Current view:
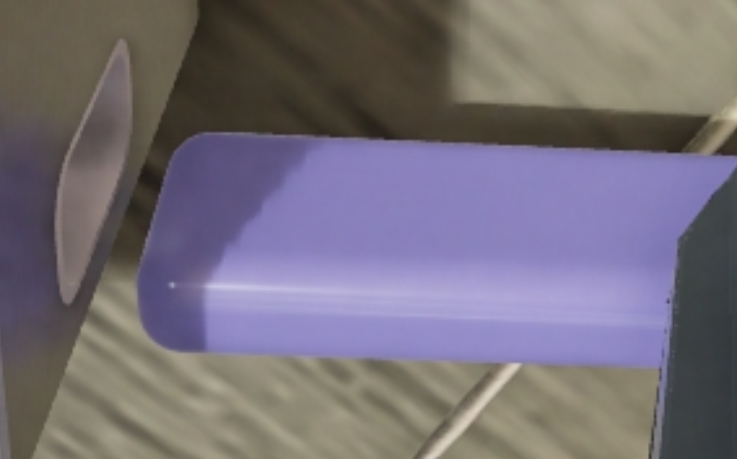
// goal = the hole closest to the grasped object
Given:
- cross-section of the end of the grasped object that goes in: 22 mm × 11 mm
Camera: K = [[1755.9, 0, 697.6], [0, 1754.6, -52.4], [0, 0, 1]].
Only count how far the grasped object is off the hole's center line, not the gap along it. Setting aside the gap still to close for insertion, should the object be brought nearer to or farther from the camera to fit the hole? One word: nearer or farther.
nearer
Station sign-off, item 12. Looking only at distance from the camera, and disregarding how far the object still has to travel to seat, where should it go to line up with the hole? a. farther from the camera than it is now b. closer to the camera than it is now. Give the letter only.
b
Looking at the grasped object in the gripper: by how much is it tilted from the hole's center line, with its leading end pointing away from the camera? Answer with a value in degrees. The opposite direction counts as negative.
0
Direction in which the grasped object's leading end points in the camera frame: [-0.99, -0.06, -0.11]
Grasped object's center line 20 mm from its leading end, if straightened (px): [378, 245]
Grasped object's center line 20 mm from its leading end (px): [378, 245]
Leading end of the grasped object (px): [153, 236]
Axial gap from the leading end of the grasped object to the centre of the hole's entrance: 2.7 mm
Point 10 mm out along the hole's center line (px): [219, 170]
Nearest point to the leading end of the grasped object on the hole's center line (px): [130, 166]
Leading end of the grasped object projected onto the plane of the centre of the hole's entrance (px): [122, 235]
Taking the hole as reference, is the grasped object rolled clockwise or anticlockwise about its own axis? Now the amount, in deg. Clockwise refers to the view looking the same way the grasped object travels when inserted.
Anticlockwise, 7°
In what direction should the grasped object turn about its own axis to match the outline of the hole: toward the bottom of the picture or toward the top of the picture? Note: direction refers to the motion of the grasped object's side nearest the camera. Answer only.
Up
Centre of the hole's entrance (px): [97, 165]
